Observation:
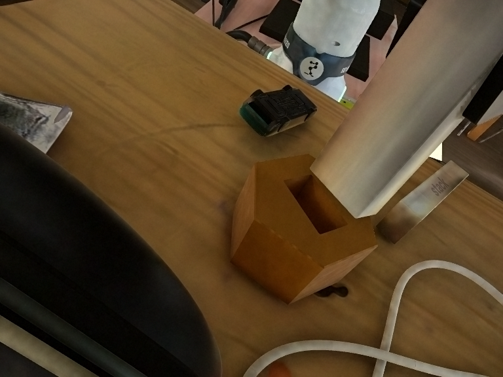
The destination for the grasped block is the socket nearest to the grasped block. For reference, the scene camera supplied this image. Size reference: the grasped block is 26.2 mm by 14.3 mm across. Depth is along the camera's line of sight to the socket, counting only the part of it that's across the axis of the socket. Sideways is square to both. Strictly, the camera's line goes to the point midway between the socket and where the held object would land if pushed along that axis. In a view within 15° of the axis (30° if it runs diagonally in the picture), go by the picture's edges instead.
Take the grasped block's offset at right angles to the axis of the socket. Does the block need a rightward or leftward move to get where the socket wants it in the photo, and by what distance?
Leftward, 5.6 mm
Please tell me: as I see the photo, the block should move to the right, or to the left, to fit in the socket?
To the left
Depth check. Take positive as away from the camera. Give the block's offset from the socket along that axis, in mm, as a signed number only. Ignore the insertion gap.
-4.8
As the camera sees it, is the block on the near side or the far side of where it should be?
the near side
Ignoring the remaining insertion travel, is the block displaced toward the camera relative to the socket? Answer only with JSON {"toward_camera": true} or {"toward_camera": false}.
{"toward_camera": true}
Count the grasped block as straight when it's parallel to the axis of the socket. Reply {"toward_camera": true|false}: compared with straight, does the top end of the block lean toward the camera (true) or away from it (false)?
{"toward_camera": false}
